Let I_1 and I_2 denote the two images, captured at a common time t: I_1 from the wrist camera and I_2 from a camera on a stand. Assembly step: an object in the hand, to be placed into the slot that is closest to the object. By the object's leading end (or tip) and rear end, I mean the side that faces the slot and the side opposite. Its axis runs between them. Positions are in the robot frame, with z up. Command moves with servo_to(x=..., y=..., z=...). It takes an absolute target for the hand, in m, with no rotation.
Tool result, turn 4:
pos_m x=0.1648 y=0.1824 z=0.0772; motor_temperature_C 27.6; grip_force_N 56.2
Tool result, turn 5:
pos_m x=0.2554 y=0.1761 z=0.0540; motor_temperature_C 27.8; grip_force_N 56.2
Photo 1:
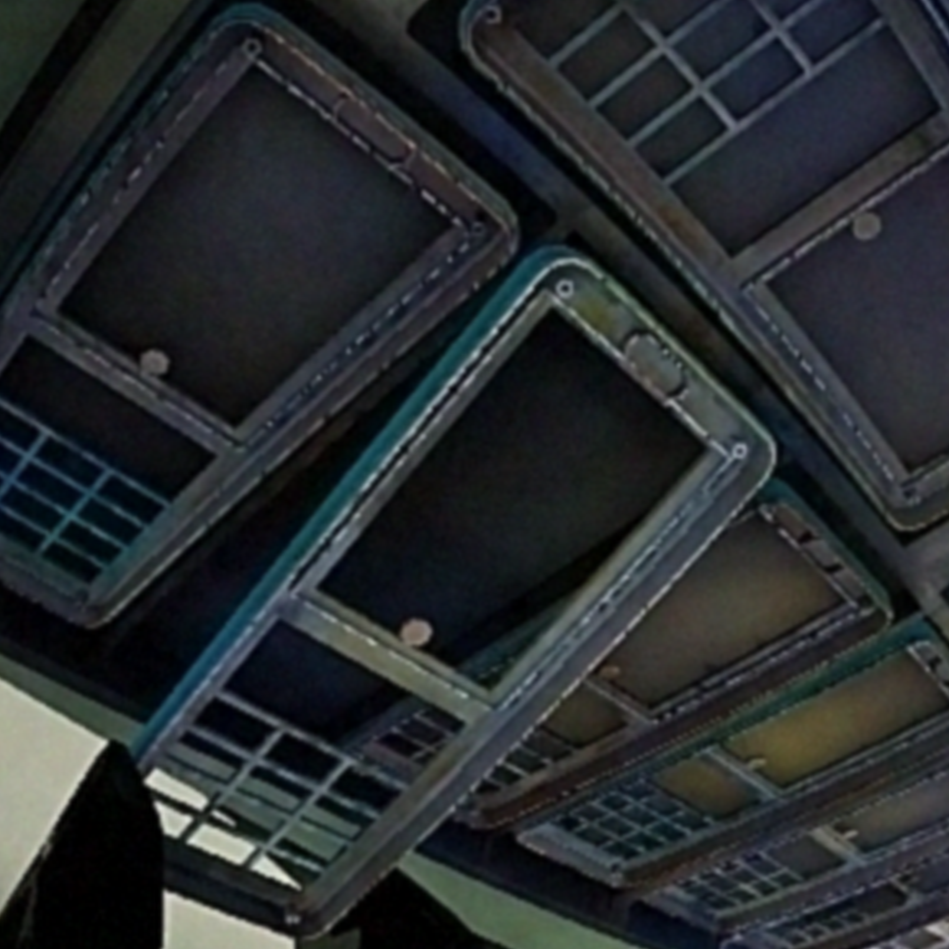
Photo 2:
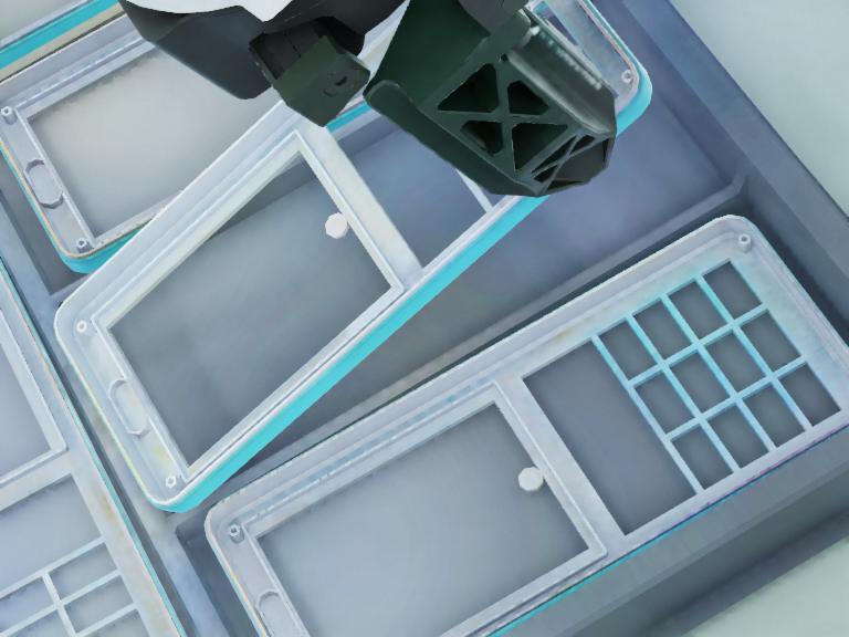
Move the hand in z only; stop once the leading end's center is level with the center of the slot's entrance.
servo_to(x=0.2554, y=0.1761, z=0.0265)
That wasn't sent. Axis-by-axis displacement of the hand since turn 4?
x=0.0906 y=-0.0063 z=-0.0232
